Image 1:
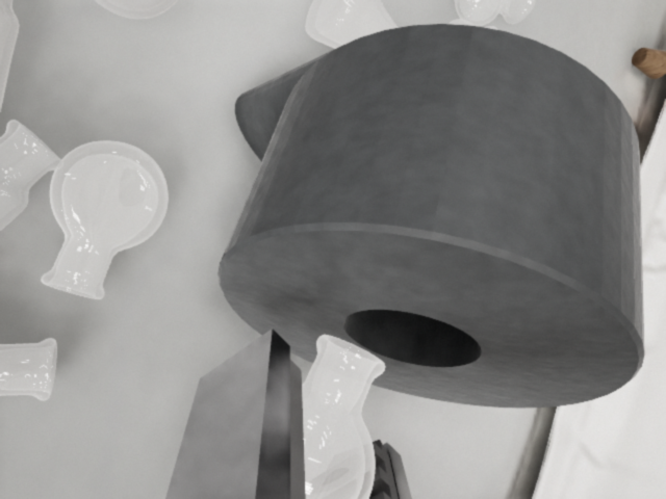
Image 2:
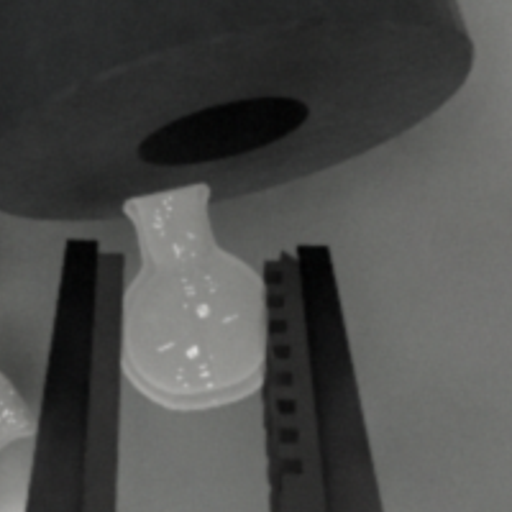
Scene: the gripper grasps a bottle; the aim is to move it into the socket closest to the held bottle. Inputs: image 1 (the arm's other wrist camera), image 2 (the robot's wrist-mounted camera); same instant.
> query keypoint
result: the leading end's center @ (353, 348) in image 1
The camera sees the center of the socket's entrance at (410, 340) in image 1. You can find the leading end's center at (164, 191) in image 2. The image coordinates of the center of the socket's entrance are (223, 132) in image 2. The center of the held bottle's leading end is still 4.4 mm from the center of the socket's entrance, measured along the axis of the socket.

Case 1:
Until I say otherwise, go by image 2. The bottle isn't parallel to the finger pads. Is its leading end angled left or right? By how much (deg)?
left, 15°
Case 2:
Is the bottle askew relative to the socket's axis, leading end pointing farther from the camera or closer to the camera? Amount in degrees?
closer, 15°
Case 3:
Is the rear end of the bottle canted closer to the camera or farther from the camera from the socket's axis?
farther
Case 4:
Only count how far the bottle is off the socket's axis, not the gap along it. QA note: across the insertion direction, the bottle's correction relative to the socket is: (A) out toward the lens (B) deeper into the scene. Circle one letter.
A
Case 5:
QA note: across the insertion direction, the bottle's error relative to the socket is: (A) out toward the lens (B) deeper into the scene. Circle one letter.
B
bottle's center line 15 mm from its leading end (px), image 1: (306, 455)
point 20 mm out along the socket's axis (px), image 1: (380, 486)
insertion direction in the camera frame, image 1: [0.25, -0.85, 0.47]
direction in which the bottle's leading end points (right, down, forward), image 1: [0.41, -0.87, 0.27]
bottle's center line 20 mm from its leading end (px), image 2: (205, 367)
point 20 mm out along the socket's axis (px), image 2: (269, 303)
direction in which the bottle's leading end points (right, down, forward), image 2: [-0.23, -0.97, 0.12]
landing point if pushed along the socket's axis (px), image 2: (155, 155)
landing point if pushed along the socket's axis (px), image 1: (360, 319)
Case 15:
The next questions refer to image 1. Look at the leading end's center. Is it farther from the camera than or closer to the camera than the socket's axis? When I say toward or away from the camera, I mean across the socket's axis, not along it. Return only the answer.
closer
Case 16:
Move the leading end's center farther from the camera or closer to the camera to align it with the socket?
farther
